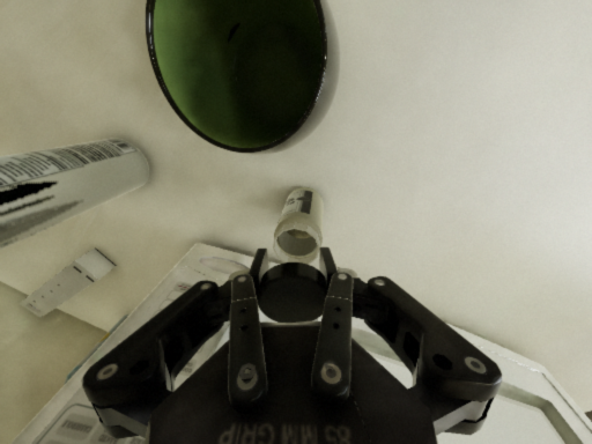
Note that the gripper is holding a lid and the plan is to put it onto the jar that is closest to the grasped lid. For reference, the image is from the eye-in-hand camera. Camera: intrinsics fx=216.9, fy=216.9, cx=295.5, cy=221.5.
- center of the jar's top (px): (296, 248)
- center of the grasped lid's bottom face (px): (293, 287)
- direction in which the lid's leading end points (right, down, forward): [0.00, -0.51, 0.86]
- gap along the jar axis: 40.5 mm
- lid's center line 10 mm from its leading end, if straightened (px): (291, 299)
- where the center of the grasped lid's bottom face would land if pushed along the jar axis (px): (299, 251)
